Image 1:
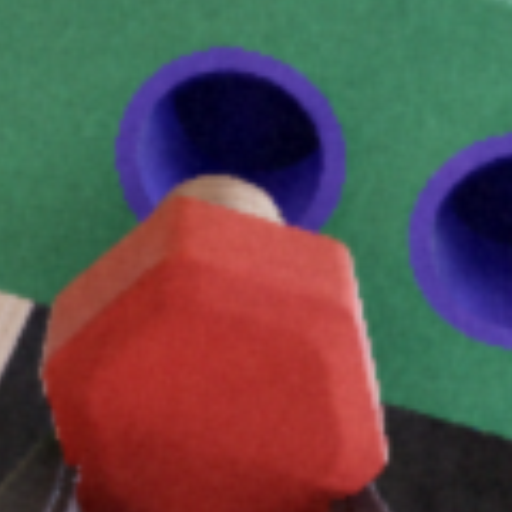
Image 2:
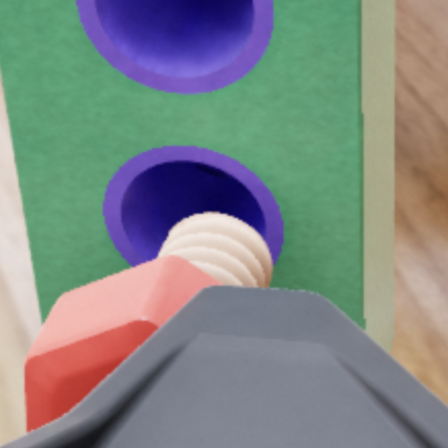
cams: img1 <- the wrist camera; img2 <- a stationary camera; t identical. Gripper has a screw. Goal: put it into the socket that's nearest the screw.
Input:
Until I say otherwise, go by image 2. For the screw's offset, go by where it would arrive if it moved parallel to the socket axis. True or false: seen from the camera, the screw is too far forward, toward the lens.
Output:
True
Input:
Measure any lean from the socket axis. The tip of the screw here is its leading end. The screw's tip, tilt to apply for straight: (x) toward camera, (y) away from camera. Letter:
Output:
x
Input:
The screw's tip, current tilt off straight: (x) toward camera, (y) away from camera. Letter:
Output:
y
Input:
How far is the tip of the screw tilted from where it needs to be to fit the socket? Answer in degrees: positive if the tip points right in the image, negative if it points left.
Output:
+2.6°
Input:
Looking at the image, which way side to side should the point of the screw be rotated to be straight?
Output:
Left
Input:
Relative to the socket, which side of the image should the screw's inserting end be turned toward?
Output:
Left
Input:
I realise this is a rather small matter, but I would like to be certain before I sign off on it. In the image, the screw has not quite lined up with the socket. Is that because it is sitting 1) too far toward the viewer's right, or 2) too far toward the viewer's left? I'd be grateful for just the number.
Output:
1
